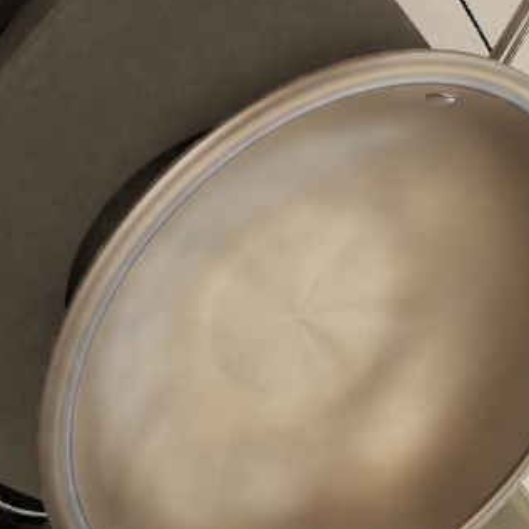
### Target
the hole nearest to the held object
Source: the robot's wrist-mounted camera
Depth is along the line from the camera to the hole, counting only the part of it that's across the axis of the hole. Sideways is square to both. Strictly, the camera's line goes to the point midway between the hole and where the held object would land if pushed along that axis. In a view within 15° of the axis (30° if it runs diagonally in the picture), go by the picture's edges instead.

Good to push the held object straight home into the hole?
No. Tilt the held object's rear end 11° to the left and 3° away from the viewer, pivoting on its leading end. Move the held object 3.4 mm to the left and 1.9 mm away from the viewer. Then slide it straight in.
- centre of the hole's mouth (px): (273, 310)
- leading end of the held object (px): (296, 314)
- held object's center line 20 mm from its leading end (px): (356, 371)
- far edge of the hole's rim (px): (335, 421)
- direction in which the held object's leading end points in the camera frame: [-0.48, -0.38, 0.80]
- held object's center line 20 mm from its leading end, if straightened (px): (338, 388)
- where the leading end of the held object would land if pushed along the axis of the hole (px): (285, 294)
